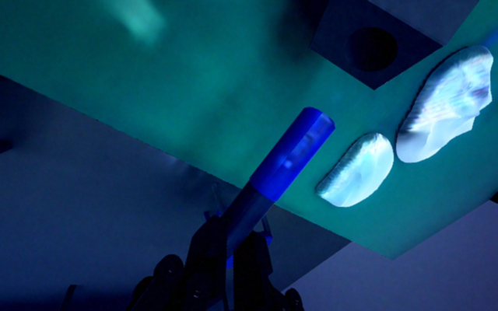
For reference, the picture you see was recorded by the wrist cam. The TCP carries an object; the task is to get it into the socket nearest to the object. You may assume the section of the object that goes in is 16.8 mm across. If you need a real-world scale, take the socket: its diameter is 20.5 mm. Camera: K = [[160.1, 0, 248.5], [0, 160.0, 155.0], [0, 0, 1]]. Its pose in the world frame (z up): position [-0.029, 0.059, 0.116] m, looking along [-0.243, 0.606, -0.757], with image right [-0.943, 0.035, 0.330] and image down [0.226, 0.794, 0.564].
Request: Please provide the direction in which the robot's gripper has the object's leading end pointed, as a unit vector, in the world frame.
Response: [-0.69, -0.72, -0.12]

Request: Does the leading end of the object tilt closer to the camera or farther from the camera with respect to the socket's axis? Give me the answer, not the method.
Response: closer

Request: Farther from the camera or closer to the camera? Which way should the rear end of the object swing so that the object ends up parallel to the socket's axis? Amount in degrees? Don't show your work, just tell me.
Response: 10° closer

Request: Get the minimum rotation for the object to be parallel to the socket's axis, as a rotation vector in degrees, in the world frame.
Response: [6, -5, -7]

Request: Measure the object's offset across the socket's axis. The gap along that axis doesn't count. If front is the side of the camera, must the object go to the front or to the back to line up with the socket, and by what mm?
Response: To the front, 4.5 mm.

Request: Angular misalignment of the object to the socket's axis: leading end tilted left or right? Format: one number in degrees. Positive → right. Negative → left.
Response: 1

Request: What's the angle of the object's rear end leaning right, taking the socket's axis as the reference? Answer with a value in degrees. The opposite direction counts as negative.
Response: -1
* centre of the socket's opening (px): [367, 52]
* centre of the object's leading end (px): [320, 116]
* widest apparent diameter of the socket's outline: 54 px
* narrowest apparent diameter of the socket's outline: 44 px
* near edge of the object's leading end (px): [323, 112]
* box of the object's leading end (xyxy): [304, 105, 337, 127]
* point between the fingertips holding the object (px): [230, 227]
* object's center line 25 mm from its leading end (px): [285, 160]
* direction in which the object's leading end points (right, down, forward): [0.58, -0.79, -0.18]
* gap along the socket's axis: 0.0316 m
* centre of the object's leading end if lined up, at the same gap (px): [322, 112]
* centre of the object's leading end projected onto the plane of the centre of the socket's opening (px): [362, 60]
